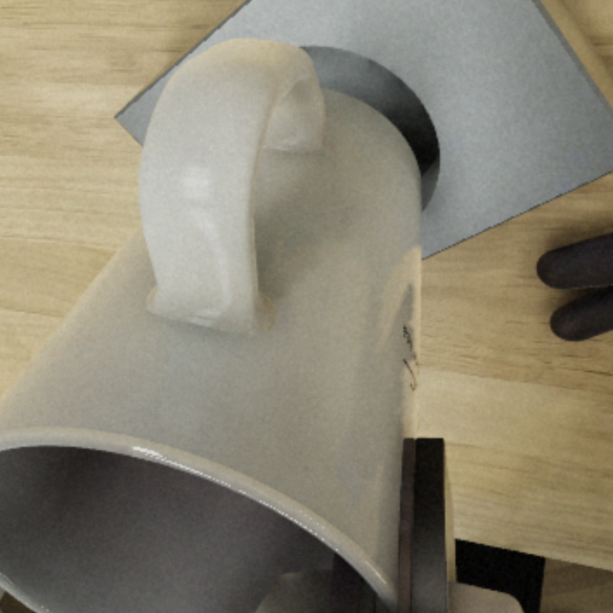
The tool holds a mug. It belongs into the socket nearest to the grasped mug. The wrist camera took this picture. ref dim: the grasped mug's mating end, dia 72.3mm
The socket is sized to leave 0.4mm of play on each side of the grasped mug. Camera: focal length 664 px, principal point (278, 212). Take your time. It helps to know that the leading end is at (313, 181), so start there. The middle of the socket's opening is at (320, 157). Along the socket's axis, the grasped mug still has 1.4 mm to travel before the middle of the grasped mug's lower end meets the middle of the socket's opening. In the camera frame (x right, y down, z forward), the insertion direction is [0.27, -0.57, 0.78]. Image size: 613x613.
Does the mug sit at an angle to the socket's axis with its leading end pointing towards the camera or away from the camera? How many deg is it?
towards, 1 deg
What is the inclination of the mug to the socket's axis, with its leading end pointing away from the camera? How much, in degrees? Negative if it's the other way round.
-1
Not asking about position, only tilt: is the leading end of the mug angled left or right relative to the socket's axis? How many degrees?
left, 2 deg
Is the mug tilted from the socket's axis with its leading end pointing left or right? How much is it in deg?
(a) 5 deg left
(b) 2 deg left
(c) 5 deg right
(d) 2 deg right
b
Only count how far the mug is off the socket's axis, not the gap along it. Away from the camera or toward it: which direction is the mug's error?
Away from the camera.
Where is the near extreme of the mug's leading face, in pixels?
(351, 93)
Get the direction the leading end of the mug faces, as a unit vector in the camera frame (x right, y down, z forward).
[0.24, -0.59, 0.77]
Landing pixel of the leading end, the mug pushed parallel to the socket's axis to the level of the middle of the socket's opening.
(314, 179)
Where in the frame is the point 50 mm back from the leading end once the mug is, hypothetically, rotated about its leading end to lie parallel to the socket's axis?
(269, 283)
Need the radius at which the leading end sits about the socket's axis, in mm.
9 mm
